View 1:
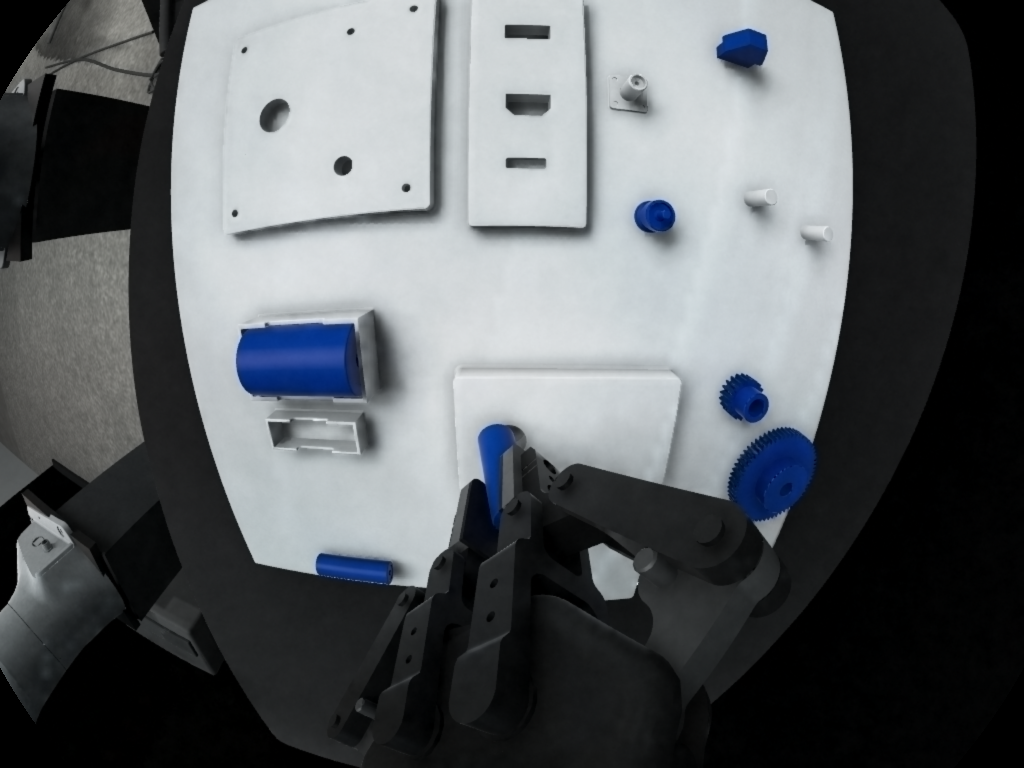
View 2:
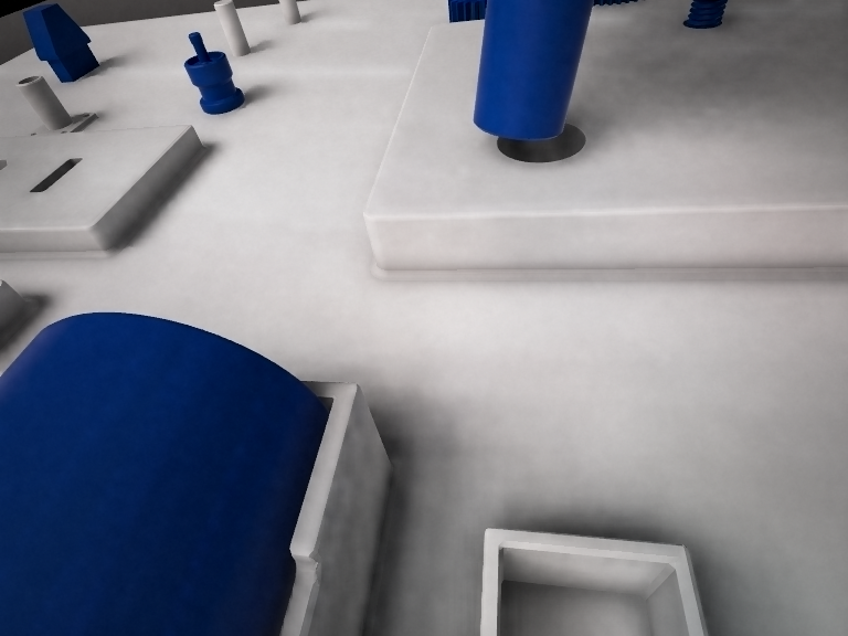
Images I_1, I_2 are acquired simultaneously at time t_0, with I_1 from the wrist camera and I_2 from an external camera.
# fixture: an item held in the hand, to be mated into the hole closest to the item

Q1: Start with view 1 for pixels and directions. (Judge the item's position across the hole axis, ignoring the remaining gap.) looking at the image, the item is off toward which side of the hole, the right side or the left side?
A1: the left side

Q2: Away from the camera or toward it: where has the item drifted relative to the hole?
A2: Toward it

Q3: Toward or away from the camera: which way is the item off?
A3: Toward the camera

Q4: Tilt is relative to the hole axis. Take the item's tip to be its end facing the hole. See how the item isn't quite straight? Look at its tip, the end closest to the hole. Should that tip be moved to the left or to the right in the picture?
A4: Right

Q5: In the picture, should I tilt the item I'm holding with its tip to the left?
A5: No

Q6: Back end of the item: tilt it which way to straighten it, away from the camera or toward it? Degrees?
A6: Toward the camera, 9°

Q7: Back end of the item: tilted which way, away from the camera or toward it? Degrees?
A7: Away from the camera, 9°

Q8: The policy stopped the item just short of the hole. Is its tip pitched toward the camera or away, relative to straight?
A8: Its tip is pitched toward the camera.
